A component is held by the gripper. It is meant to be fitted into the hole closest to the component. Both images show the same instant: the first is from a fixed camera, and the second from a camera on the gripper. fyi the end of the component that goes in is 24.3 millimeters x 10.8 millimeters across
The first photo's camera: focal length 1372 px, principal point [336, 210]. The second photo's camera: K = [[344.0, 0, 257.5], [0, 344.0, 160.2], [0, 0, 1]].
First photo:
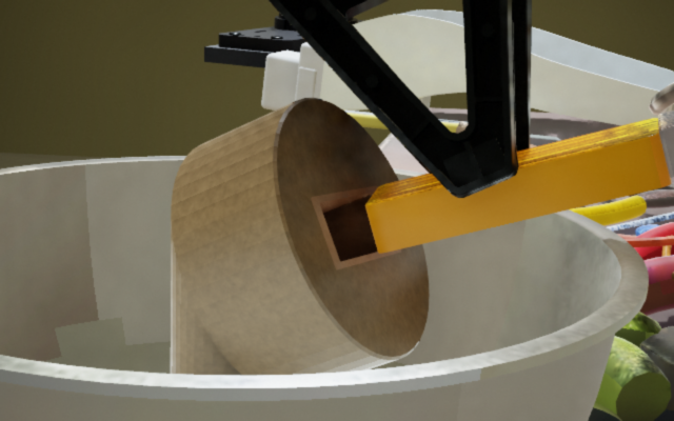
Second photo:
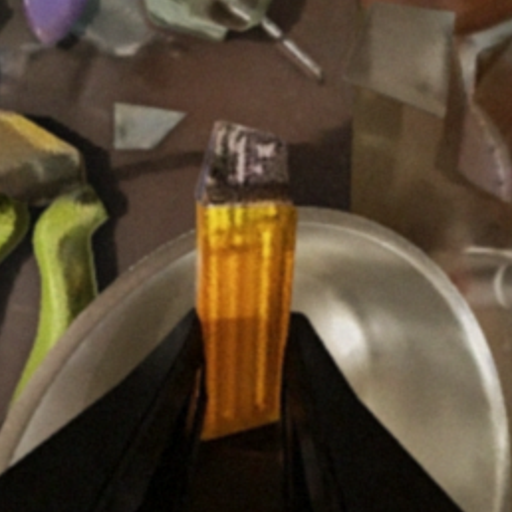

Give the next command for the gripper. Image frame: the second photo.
Swing the component's rear end 14.4° right, pivoting on its leading end. Turn it 10.9° clockwise, as seen from its rear end. Shift the component 3.0 mm right and 1.6 mm farther from the camera. Then guide it straight in.
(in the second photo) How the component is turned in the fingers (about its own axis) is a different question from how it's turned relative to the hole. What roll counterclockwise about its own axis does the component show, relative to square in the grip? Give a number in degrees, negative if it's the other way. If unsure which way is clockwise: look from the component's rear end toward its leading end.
18.9
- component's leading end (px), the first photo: [375, 218]
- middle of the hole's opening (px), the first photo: [358, 225]
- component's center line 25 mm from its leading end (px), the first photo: [486, 192]
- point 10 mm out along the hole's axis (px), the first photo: [396, 210]
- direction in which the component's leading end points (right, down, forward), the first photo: [-0.94, 0.22, 0.26]
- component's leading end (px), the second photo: [234, 416]
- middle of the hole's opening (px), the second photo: [242, 424]
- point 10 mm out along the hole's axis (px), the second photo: [253, 398]
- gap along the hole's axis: 3.0 mm
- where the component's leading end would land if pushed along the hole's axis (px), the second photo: [231, 423]
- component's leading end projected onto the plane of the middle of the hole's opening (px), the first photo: [364, 223]
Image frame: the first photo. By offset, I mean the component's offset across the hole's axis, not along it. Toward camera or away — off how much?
3.4 mm away from the camera.
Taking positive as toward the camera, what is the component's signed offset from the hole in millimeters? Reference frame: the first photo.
-3.4 mm
